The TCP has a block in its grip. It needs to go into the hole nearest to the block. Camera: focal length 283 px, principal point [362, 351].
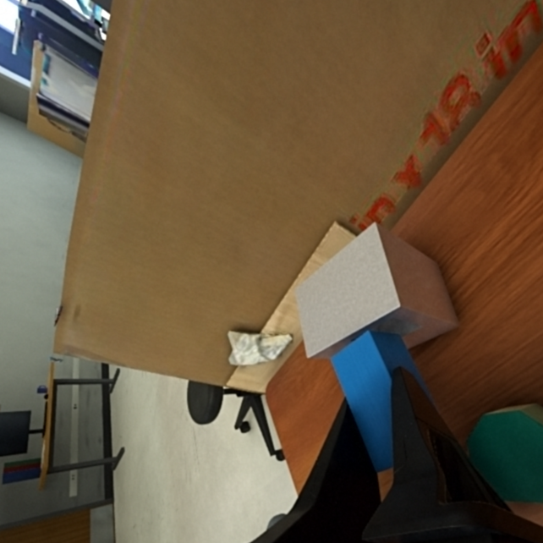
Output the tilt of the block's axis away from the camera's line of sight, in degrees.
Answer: 72
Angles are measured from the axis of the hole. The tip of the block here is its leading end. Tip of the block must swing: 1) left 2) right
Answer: 2
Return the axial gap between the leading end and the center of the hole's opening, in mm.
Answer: 5
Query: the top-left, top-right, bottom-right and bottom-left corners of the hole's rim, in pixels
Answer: [349, 341], [392, 317], [424, 326], [383, 345]
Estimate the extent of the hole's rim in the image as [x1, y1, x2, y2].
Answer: [349, 317, 424, 345]
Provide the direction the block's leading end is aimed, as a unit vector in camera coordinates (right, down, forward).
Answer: [-0.39, -0.87, 0.30]
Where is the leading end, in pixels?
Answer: [365, 345]
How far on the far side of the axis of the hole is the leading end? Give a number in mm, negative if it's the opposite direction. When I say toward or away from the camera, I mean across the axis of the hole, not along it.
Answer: -6
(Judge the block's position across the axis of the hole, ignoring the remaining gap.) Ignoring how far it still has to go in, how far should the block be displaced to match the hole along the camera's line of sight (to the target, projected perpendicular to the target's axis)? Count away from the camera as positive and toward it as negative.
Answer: +6 mm
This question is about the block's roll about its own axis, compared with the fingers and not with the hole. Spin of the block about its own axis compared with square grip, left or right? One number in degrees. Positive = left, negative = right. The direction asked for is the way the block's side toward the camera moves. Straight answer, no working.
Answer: 0
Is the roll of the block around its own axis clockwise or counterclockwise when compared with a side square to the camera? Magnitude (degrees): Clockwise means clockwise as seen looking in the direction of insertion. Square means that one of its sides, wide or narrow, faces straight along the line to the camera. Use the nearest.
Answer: 32° counterclockwise
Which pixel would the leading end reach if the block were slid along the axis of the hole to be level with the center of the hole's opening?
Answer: [363, 336]
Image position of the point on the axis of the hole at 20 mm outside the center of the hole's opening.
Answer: [397, 368]
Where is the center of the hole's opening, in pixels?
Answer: [387, 333]
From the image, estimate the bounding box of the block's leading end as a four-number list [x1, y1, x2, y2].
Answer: [329, 329, 399, 358]
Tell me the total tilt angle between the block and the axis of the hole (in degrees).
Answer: 10
